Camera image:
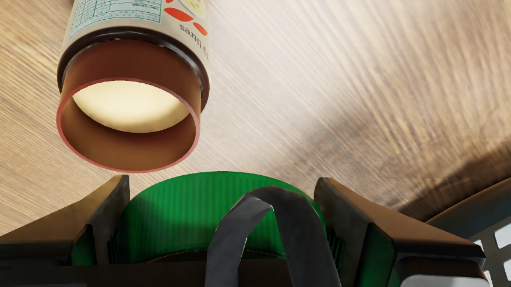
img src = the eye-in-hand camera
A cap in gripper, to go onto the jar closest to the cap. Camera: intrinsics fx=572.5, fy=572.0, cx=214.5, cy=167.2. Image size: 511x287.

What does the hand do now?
Move the cap 36.4 mm left and 17.7 mm farther from the camera. Then guide it straight on.
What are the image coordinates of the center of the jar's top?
(128, 130)
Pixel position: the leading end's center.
(221, 231)
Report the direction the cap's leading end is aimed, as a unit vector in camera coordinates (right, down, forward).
[0.00, -0.80, 0.60]
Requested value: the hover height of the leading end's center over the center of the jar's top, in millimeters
57.7 mm
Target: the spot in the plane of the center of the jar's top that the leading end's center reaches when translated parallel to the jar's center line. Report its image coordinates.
(220, 106)
